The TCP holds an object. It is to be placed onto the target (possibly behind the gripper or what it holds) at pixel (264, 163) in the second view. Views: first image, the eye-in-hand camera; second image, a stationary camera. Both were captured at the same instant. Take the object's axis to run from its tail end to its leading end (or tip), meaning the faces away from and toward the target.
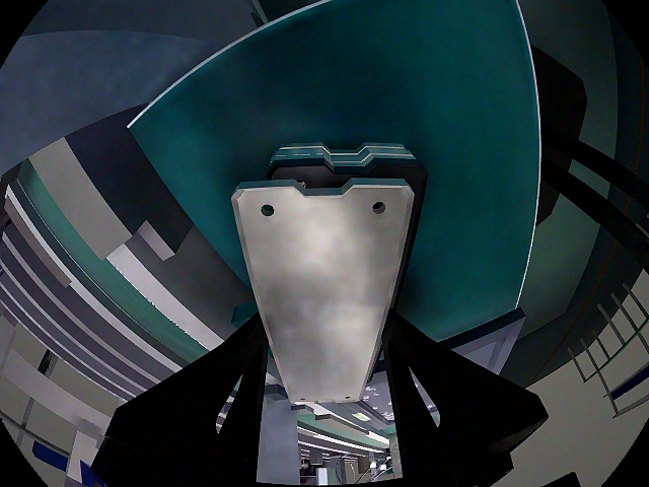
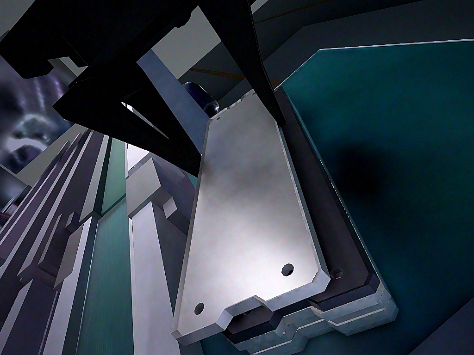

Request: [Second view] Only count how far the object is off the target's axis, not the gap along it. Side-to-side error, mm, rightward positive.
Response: -9.6 mm

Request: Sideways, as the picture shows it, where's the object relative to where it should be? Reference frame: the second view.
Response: Too far left
